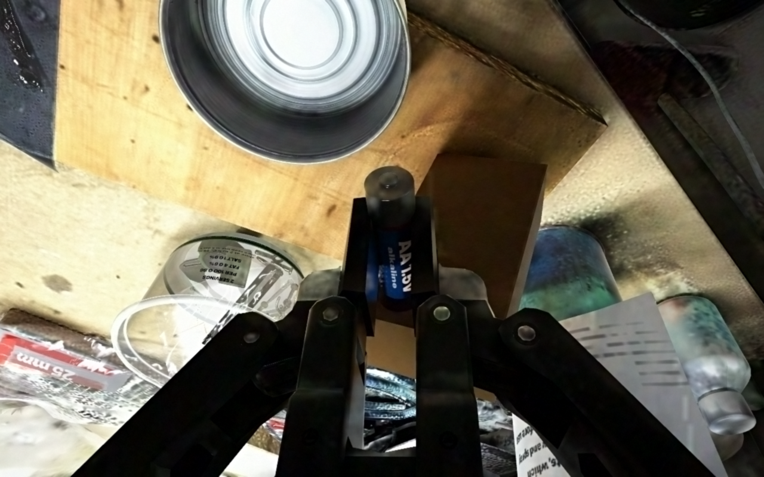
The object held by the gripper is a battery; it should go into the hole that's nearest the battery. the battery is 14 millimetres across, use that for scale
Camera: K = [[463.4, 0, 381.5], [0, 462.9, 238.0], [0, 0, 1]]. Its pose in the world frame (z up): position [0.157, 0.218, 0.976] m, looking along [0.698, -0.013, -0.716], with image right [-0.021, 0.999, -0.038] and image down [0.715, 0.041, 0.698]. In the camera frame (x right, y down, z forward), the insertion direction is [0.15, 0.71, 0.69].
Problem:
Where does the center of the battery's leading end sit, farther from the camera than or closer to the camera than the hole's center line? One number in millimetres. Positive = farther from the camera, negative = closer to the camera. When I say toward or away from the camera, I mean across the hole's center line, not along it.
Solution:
2

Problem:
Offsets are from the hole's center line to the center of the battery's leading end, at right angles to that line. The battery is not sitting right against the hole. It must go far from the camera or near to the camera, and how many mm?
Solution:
Near to the camera, by 2 mm.

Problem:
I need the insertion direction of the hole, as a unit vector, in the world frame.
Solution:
[0.99, 0.17, 0.00]

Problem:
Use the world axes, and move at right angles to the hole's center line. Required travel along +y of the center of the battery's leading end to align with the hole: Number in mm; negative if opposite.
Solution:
0
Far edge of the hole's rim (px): (397, 276)
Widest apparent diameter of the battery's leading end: 39 px
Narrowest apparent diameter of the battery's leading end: 32 px

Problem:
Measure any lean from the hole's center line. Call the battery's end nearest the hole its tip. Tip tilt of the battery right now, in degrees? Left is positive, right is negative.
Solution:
+3°

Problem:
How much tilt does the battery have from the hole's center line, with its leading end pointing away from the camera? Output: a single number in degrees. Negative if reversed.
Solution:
6

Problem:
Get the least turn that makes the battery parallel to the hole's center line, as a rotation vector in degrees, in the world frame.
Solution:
[1, -6, 4]
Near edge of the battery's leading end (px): (402, 299)
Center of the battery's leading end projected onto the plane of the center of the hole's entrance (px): (400, 289)
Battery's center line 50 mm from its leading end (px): (388, 179)
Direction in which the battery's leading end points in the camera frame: [0.09, 0.64, 0.76]
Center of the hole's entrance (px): (401, 293)
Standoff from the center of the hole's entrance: 3 mm

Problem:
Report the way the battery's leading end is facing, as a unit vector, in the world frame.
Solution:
[0.99, 0.11, -0.10]
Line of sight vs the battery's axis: 35°

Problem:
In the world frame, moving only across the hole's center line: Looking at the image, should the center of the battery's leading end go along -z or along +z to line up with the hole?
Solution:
+z
